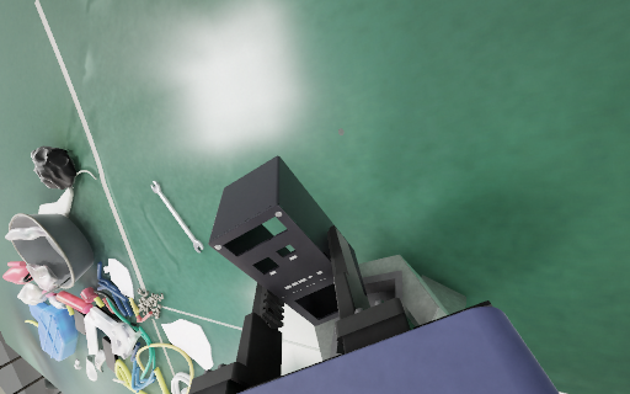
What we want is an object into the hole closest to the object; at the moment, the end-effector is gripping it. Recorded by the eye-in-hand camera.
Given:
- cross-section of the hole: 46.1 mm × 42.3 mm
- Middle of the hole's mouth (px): [366, 315]
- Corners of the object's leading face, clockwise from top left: [309, 272], [355, 251], [370, 304], [315, 326]
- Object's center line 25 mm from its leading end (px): [318, 268]
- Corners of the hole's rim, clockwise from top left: [344, 287], [395, 278], [395, 352], [336, 353]
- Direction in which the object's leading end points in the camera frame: [0.51, 0.65, 0.56]
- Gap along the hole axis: 1.94 cm
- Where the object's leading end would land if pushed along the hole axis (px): [352, 298]
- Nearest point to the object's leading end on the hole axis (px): [349, 302]
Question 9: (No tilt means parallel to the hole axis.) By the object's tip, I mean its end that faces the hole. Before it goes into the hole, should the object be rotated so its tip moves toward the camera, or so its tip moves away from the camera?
It should be rotated so its tip moves toward the camera.
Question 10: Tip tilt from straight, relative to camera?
7° away from the camera.
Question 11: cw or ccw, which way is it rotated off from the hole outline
ccw
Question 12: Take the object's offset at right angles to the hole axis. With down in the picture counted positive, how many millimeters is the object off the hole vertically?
-2.8 mm
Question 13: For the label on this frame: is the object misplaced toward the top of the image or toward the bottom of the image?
Top
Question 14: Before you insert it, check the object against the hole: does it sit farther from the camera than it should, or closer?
Farther
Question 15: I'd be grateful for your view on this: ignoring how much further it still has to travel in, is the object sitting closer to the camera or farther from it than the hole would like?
farther
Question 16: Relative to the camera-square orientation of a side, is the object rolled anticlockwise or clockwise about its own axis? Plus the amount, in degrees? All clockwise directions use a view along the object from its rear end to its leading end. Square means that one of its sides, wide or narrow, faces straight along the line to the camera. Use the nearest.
29 degrees clockwise
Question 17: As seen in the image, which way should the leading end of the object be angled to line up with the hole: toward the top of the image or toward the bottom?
top
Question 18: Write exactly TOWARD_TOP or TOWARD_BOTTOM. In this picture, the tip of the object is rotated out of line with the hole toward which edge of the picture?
TOWARD_BOTTOM
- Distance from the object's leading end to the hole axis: 1.84 cm
